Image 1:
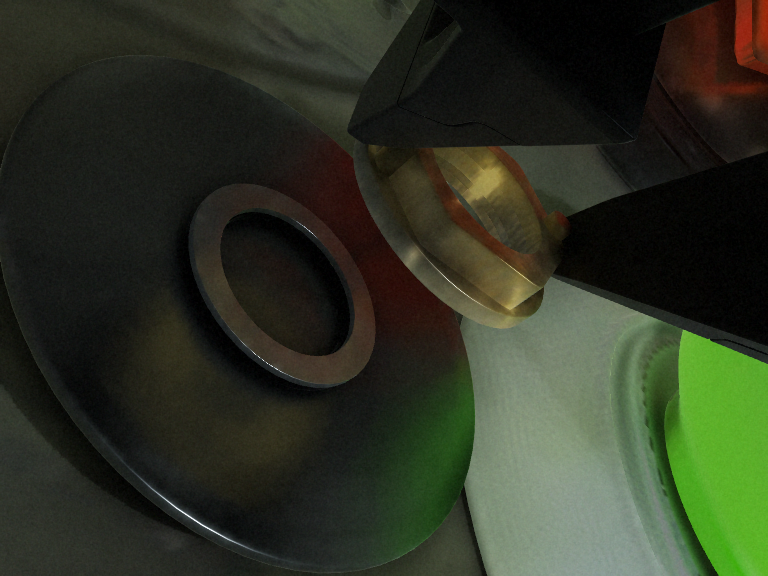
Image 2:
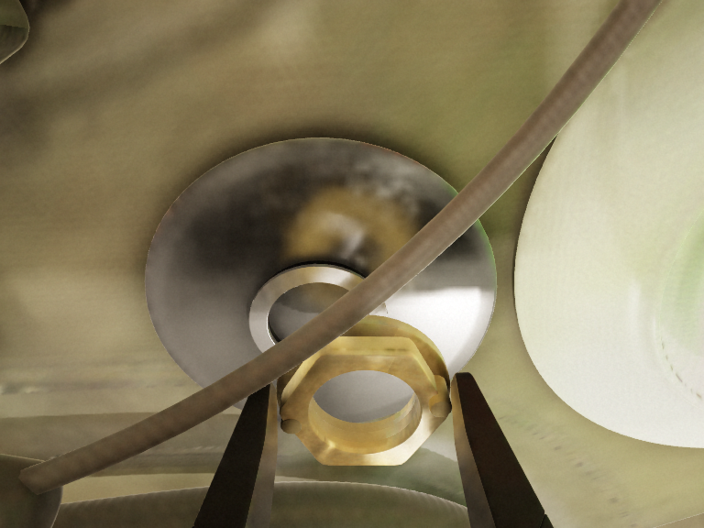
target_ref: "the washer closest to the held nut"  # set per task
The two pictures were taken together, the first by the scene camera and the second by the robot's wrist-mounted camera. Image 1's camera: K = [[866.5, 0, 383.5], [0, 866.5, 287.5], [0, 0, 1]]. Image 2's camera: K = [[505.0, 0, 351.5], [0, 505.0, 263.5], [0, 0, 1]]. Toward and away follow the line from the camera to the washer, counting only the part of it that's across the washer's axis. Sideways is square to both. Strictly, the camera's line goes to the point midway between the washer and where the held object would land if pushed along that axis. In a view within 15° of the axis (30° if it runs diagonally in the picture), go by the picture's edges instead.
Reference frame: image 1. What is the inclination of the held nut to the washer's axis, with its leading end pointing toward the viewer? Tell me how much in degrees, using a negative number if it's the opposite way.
2

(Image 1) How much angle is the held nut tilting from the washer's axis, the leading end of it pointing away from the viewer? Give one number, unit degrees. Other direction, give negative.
-2

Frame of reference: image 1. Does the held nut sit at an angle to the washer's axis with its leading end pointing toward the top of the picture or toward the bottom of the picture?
Down

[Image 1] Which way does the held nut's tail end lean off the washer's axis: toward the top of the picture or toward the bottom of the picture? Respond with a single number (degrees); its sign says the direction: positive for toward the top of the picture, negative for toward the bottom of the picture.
3

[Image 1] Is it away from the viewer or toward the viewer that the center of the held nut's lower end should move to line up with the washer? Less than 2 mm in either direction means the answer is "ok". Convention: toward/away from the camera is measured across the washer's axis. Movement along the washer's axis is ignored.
Toward

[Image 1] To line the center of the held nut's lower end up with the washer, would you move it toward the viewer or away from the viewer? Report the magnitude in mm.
9 mm toward

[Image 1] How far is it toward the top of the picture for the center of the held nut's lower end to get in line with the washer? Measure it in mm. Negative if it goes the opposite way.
9

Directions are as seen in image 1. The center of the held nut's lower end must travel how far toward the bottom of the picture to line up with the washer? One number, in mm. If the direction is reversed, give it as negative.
-9
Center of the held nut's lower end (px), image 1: (445, 223)
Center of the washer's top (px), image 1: (291, 279)
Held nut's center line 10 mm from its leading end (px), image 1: (485, 191)
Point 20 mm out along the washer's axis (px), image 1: (360, 225)
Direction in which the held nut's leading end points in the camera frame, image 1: [-0.67, 0.54, 0.51]
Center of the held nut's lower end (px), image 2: (362, 384)
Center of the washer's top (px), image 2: (319, 325)
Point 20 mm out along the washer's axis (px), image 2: (317, 369)
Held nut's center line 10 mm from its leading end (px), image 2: (364, 411)
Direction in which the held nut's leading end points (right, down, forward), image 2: [-0.02, -0.48, 0.88]
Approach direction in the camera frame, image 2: [-0.03, -0.53, 0.85]
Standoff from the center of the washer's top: 29 mm
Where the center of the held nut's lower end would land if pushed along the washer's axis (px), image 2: (358, 316)
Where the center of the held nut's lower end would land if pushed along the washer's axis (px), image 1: (341, 299)

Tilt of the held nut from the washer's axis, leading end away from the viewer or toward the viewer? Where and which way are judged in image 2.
Away

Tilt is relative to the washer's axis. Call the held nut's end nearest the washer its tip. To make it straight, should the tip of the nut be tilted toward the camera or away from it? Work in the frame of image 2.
The tip should be tilted 3° toward the camera.
